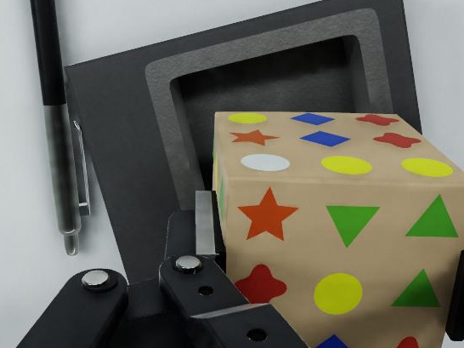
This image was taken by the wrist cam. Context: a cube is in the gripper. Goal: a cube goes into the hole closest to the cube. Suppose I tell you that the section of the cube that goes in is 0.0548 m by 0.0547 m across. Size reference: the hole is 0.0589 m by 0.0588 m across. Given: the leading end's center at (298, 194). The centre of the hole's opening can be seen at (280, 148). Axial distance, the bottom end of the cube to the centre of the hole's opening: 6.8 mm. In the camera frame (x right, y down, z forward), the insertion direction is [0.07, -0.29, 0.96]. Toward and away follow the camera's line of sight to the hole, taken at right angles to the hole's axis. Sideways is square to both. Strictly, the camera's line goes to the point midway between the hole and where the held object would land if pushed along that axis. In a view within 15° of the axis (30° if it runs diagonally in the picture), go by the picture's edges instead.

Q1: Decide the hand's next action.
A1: Swing the cube's back end 8° towards the camera, pivoting on its leading end. Twist it 15° counterclockwise, as seen from its back end. Move the cube 14.4 mm towards the camera. Then slide it straight in.
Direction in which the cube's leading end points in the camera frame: [0.01, -0.40, 0.92]
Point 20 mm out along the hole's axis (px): (285, 163)
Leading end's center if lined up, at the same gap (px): (282, 152)
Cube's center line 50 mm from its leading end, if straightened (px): (321, 257)
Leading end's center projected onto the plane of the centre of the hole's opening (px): (296, 188)
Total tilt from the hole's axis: 8°
